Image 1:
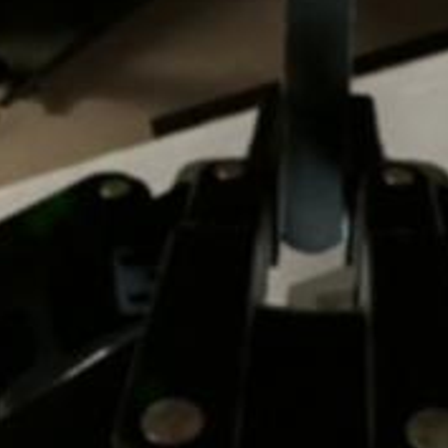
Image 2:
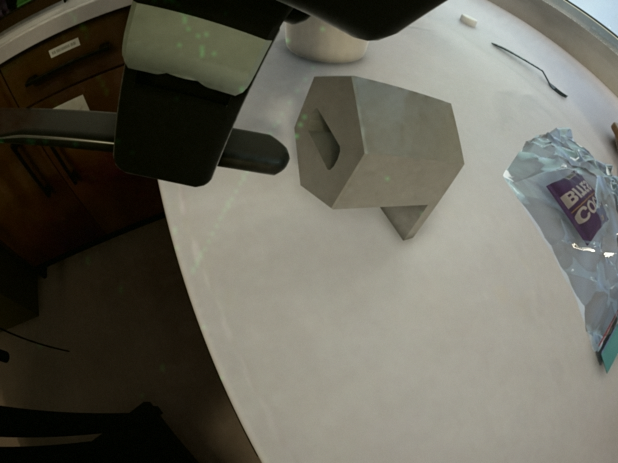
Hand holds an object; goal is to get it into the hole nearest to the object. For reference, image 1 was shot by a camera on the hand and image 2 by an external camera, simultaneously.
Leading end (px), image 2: (288,156)
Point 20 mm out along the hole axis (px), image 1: (346,223)

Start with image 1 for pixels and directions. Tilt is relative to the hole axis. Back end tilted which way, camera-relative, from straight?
Toward the camera.

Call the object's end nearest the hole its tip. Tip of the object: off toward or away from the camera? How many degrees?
Away, 5°
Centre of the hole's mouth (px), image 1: (357,296)
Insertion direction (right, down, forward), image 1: [0.16, 0.96, 0.21]
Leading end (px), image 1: (312,253)
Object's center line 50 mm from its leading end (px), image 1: (318,49)
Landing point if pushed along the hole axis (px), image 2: (334,158)
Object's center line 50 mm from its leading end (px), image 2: (89,128)
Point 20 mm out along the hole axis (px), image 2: (255,134)
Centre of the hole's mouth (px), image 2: (322,137)

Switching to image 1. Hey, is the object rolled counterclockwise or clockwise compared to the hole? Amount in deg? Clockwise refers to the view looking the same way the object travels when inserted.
Counterclockwise, 11°

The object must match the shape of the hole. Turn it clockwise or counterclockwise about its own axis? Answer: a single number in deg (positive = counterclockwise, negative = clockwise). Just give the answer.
-11

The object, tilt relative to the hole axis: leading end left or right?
Left

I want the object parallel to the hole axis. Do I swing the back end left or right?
Left

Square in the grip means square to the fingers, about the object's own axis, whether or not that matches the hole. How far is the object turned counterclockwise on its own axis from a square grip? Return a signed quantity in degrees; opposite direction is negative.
+9
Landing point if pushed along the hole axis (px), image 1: (320,301)
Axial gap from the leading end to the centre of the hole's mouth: 13 mm

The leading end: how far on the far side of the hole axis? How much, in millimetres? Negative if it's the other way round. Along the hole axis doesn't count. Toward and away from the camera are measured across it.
+1

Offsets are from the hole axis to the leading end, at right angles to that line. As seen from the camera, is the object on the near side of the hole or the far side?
far
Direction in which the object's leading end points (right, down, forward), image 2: [0.91, 0.10, 0.40]

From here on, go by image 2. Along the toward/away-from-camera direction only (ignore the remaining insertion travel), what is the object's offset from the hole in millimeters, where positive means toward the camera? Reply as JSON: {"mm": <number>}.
{"mm": 7}
